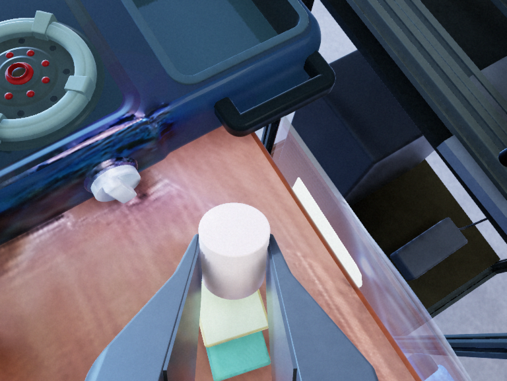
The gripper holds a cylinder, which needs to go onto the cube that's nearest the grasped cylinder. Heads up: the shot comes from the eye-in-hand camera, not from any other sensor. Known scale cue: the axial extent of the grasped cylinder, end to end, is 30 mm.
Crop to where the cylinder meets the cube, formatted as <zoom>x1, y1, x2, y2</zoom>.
<zoom>160, 181, 360, 381</zoom>
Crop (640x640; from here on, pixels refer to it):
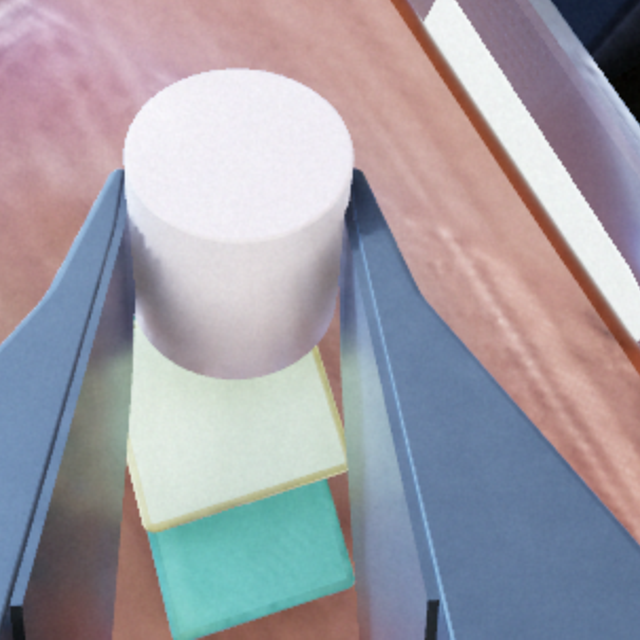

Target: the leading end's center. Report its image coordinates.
[234, 291]

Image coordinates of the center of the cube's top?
[223, 399]

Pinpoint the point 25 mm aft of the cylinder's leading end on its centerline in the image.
[238, 174]

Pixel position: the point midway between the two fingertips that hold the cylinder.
[245, 207]

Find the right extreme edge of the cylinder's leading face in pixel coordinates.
[336, 291]

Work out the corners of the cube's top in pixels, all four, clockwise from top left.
[91, 332], [294, 270], [357, 468], [146, 540]

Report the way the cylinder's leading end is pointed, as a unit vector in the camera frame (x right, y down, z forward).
[-0.06, 0.73, 0.68]

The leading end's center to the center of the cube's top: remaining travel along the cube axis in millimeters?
Hard to tell when looking along the axis: about 0 to 15 mm. A side view would settle it.

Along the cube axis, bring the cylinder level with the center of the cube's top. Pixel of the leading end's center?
[232, 303]

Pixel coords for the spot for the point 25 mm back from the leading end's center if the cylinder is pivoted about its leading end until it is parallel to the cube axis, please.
[241, 258]

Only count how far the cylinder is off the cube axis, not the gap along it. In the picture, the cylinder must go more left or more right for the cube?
More left

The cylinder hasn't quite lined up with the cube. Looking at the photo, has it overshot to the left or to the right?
It has overshot to the right.

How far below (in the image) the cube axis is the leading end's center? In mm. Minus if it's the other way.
-13.7

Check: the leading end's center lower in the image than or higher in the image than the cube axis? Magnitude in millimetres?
higher, 13.7 mm

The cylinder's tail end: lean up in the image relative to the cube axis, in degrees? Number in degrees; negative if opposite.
27

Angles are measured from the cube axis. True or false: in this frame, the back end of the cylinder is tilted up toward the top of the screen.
True
